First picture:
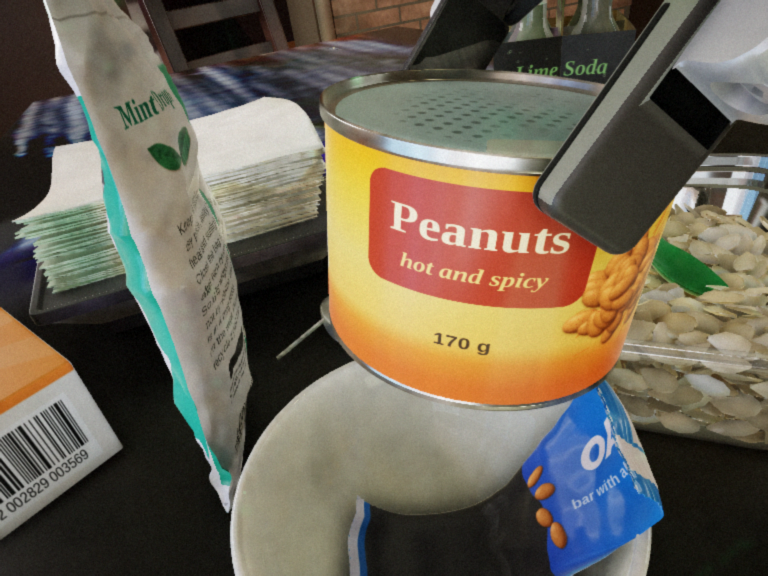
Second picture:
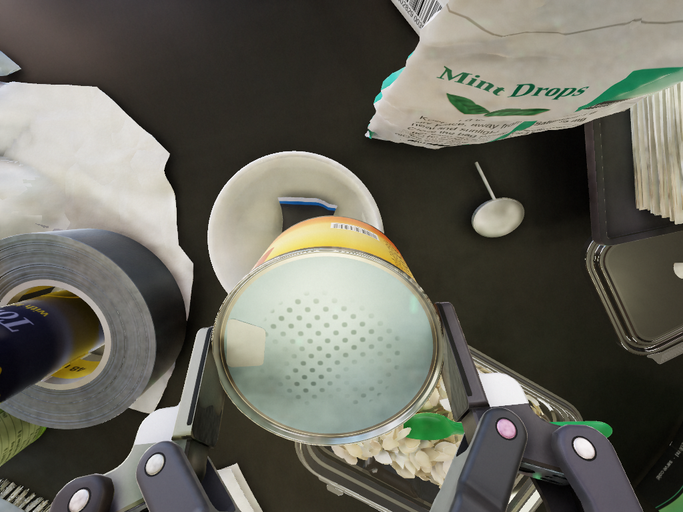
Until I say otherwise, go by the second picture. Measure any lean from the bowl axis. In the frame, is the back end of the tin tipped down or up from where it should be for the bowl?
down

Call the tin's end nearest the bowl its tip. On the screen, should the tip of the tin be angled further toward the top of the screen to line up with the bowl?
No

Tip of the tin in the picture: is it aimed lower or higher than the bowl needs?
higher

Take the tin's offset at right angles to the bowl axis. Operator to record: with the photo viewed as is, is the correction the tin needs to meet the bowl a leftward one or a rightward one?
Leftward

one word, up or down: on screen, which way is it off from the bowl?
down

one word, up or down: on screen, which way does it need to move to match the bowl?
up
